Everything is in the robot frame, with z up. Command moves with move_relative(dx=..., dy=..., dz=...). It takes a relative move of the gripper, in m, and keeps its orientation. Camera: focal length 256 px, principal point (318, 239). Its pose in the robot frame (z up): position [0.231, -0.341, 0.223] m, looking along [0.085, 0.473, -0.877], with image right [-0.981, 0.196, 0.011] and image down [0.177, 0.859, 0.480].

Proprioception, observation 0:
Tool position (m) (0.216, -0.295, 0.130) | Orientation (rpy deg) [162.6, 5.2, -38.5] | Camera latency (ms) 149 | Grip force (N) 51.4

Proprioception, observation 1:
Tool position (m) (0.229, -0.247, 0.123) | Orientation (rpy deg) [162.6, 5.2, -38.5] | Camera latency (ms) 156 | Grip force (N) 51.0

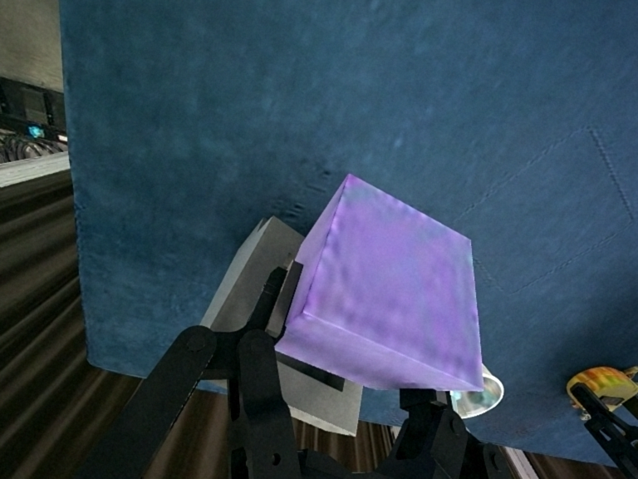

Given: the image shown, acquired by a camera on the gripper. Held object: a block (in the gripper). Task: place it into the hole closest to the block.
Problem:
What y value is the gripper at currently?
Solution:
-0.247
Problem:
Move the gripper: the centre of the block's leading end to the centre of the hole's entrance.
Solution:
move_relative(dx=0.016, dy=0.014, dz=-0.011)
